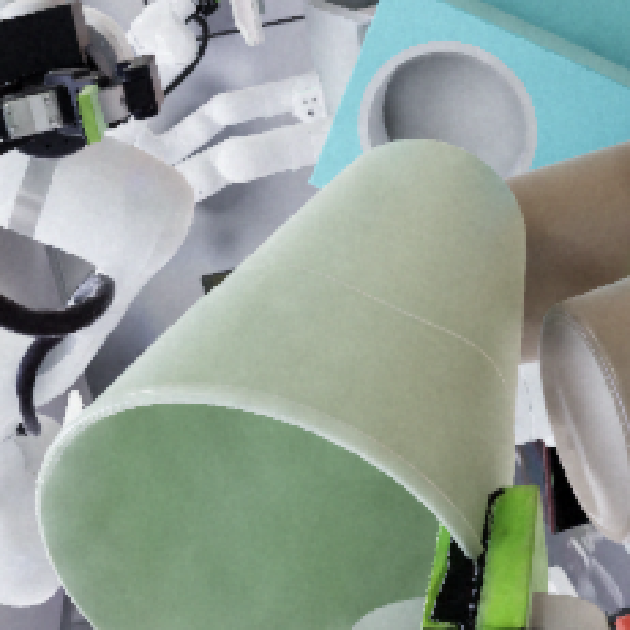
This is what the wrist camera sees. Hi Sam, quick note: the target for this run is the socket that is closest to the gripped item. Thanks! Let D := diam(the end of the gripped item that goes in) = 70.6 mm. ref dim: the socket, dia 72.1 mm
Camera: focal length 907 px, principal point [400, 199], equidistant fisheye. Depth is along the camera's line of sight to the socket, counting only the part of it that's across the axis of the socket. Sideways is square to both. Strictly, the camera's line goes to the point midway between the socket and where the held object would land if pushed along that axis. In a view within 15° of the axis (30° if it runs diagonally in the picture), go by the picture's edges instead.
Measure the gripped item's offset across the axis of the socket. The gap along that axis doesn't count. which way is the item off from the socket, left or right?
right
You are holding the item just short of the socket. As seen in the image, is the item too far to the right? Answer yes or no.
Yes
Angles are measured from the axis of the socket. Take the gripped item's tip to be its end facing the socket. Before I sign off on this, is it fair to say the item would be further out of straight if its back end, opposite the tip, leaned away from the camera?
Yes
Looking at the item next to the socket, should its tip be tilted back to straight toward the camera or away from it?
Its tip should be tilted back away from the camera.
